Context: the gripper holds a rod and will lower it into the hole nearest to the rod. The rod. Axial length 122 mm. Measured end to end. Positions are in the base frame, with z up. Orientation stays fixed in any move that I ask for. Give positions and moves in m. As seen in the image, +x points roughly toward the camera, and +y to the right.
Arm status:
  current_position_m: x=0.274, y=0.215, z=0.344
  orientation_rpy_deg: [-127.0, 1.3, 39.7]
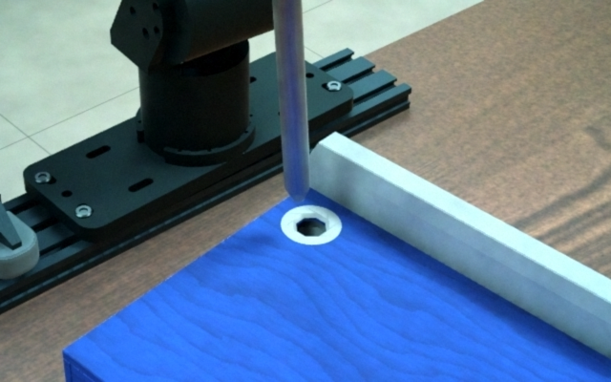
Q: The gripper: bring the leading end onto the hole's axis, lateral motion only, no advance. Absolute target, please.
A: x=0.271, y=0.219, z=0.344
